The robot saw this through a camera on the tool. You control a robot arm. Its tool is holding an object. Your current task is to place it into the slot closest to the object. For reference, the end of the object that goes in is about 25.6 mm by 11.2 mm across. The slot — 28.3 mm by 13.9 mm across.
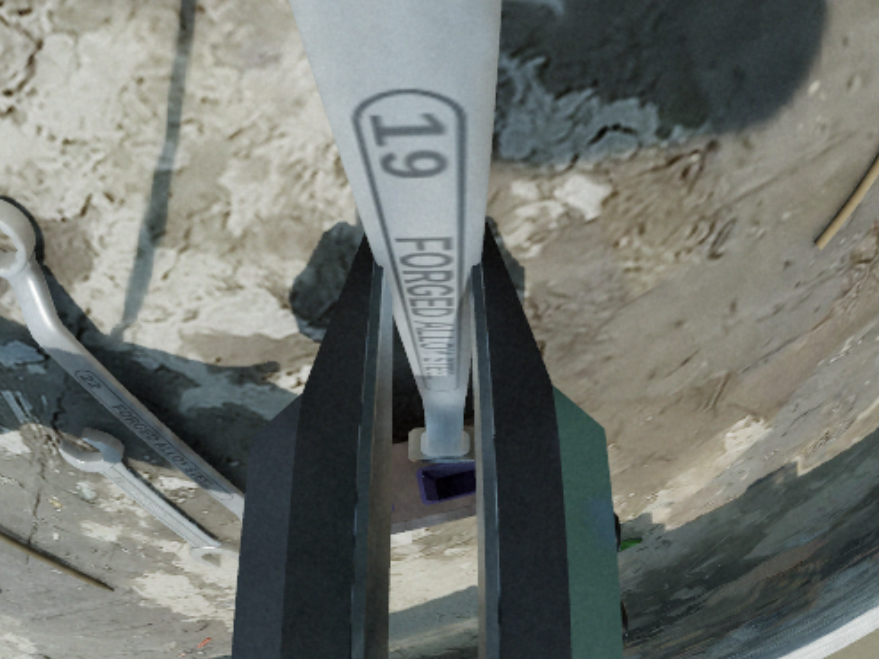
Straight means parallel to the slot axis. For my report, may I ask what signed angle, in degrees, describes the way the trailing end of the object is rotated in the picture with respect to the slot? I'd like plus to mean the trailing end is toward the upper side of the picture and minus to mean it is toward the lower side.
-6°
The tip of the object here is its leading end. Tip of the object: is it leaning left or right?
Left.
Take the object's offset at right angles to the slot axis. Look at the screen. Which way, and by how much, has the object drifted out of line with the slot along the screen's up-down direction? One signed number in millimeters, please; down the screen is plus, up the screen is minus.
-9 mm
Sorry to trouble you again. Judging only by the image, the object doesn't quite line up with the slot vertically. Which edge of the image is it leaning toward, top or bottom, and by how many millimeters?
Top, 9 mm
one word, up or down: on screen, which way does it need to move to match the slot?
down
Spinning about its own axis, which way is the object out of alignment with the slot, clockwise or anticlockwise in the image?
It's out clockwise.
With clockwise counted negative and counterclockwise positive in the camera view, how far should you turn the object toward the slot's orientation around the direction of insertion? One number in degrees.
+13°
